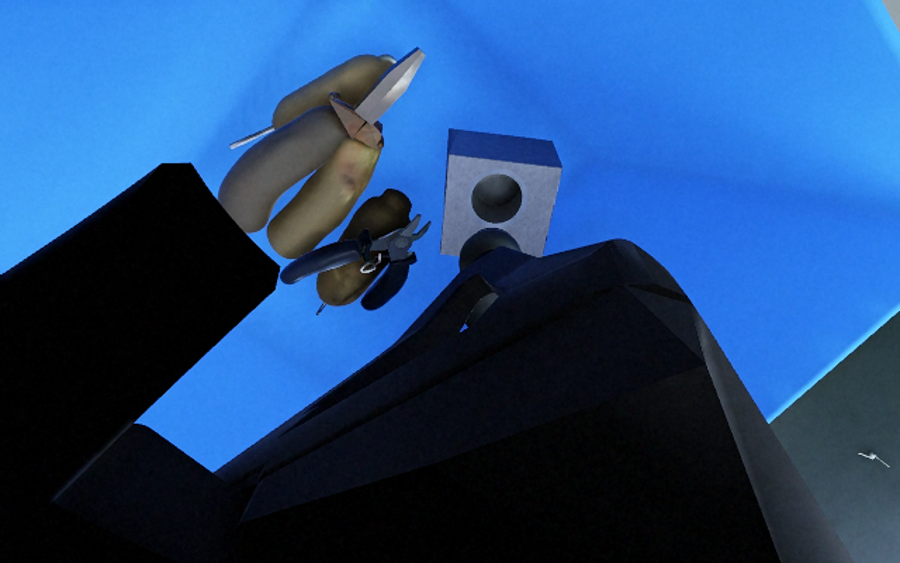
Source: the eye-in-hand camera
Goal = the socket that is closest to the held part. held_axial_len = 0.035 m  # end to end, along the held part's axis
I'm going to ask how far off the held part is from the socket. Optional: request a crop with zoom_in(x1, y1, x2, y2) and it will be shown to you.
zoom_in(340, 90, 620, 370)
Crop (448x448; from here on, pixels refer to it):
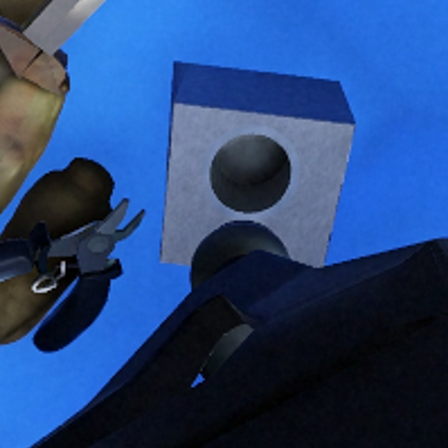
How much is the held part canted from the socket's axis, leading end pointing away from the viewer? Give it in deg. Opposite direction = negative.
1
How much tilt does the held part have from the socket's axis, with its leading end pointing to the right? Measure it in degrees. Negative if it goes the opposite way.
1
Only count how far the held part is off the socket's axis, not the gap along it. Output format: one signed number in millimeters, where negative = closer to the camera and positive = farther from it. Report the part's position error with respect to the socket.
-3.2
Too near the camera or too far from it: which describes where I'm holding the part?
Too near the camera.
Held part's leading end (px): [243, 253]
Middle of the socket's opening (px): [250, 174]
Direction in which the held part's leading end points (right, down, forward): [0.12, -0.50, 0.86]
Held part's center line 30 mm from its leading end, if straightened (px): [238, 338]
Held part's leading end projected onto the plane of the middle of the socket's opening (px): [248, 162]
